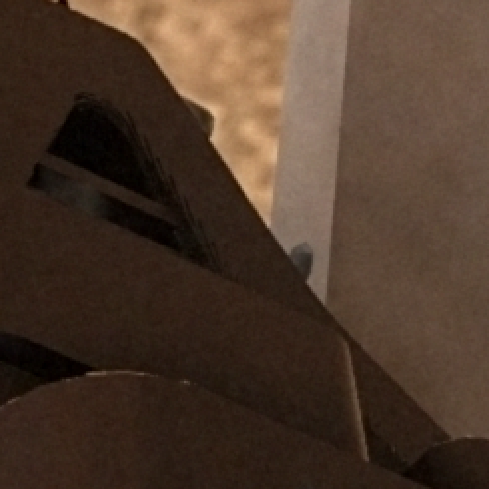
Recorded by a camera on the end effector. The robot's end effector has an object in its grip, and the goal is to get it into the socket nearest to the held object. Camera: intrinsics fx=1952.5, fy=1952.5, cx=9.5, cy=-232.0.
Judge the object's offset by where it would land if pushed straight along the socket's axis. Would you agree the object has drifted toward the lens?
Yes

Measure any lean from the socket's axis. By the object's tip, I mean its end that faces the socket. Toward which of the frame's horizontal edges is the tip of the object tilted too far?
Toward the bottom edge

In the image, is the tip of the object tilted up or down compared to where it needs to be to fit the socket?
down

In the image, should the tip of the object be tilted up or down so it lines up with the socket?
up

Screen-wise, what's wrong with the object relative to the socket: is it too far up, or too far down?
It's too far up on the screen.

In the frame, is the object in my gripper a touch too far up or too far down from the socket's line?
up
